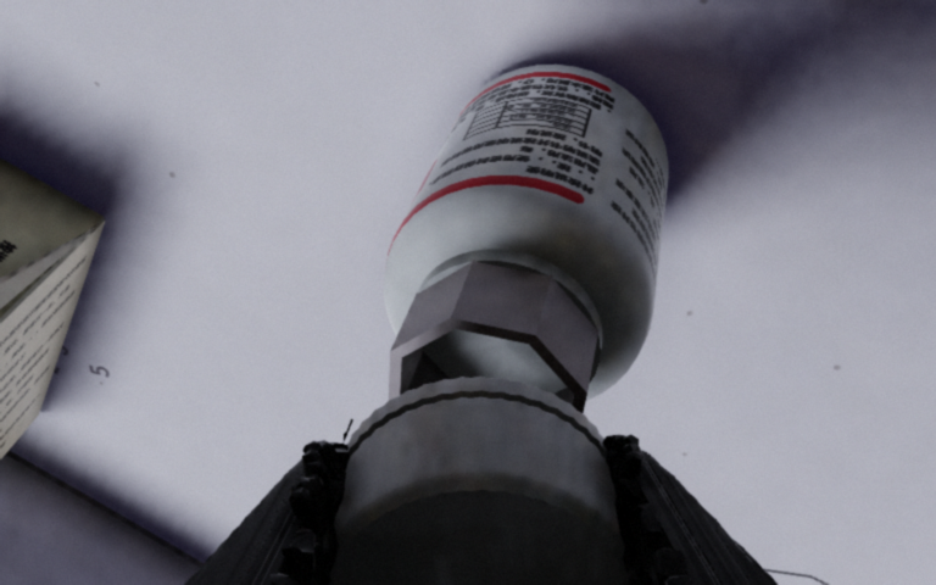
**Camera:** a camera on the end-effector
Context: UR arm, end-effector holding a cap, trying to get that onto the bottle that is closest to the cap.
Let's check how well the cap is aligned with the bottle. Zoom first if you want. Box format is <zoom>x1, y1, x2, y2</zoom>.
<zoom>280, 125, 740, 585</zoom>
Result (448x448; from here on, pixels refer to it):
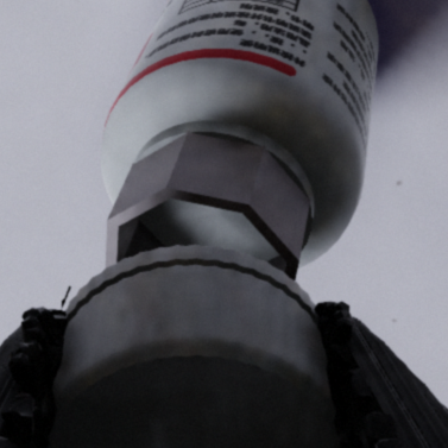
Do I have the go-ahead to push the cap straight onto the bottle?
Not yet. Tilt the cap's back end 11.1° left and 8.6° away from the camera, pivoting on its leading end. Move the cap 2.0 mm left and 1.5 mm towards the camera. Then push it straight on.
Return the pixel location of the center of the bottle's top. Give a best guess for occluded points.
(198, 269)
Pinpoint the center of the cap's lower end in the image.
(191, 353)
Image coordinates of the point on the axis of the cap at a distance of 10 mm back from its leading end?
(192, 421)
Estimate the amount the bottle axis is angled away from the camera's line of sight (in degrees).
44.4
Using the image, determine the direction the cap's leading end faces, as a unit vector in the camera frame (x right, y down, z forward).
[0.00, -0.51, 0.86]
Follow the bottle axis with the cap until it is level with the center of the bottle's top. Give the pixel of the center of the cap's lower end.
(211, 283)
